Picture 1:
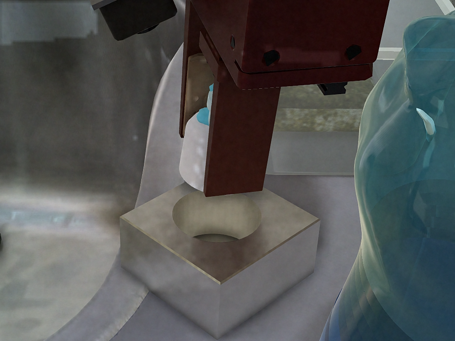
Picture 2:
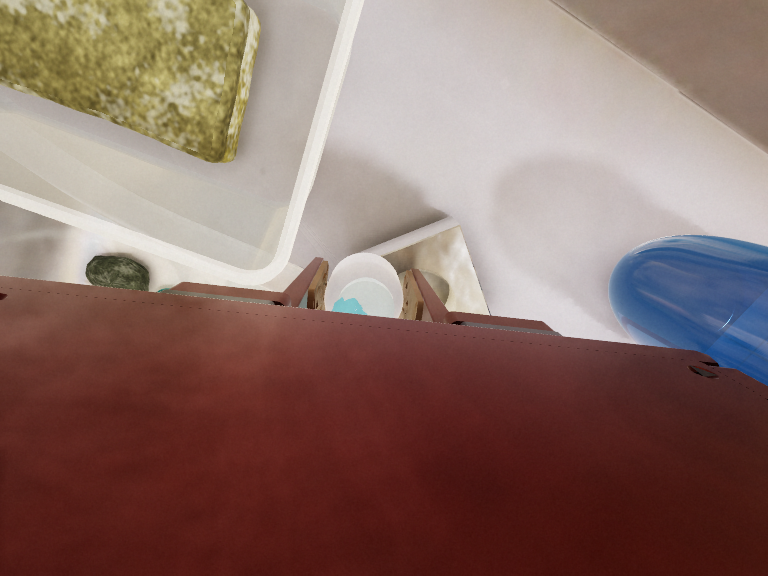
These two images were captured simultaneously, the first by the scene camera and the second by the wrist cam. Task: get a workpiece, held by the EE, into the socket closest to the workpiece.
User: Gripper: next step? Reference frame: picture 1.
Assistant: Tilt the workpiece's rear end 6.1° left and 2.2° away from the camera, pivoting on its leading end. Shift the workpiece 26 mm towards the camera. Then push it straight in.
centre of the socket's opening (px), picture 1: x=217, y=214
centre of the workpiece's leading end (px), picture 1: x=216, y=171
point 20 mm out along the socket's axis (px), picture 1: x=219, y=172
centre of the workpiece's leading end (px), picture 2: x=364, y=287
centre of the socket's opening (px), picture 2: x=417, y=306
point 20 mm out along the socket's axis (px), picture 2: x=419, y=324
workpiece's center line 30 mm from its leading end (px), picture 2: x=363, y=307
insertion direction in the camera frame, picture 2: [0.04, -0.32, 0.95]
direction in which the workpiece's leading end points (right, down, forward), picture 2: [-0.04, -0.24, 0.97]
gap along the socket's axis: 3 mm
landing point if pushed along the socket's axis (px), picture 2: x=365, y=285
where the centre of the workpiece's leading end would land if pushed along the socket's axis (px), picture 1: x=215, y=177
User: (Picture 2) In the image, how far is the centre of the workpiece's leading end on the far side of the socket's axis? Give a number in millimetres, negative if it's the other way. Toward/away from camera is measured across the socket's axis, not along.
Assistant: -9
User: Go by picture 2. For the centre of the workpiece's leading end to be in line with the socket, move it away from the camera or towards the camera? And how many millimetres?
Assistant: away, 9 mm
